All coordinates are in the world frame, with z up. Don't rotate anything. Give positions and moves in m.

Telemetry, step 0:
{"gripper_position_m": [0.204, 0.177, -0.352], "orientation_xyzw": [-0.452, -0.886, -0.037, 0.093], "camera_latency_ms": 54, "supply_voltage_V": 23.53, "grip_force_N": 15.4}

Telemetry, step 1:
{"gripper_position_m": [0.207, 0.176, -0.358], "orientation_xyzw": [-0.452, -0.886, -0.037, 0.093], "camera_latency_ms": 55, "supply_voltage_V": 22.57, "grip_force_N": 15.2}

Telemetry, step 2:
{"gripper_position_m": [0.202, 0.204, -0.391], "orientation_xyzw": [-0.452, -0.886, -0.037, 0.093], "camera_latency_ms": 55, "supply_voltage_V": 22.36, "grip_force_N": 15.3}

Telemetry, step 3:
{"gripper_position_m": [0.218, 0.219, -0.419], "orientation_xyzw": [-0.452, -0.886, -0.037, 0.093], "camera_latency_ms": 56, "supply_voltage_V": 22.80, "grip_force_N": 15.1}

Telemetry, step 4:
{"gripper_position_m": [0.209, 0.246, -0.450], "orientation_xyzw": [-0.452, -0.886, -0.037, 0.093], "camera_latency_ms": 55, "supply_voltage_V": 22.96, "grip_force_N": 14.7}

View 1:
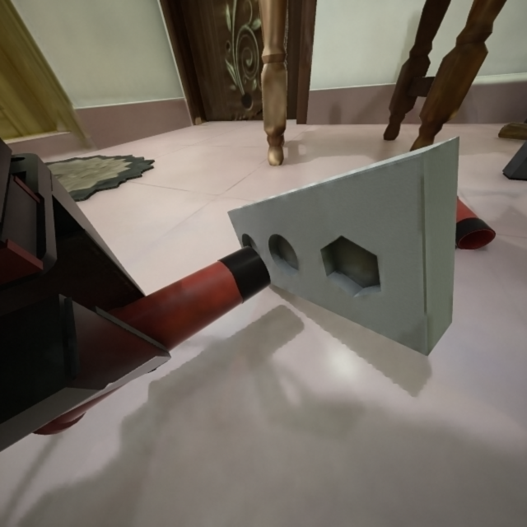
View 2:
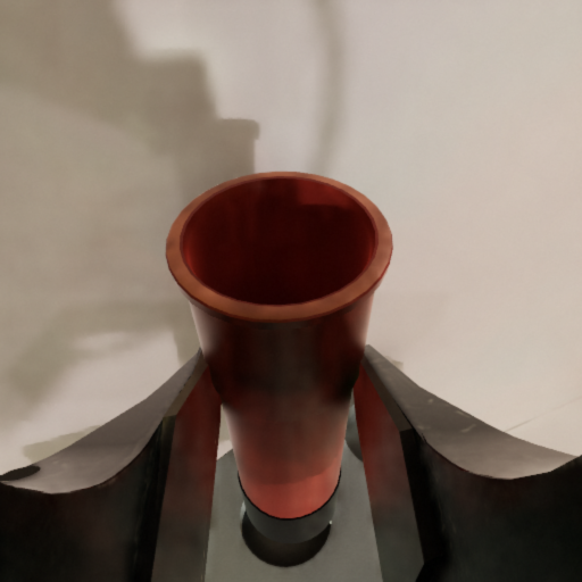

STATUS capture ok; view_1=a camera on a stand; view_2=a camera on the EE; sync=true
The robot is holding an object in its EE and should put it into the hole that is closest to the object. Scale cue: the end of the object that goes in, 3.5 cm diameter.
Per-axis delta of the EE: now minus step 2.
[0.007, 0.042, -0.059]
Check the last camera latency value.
55 ms
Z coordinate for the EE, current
-0.450
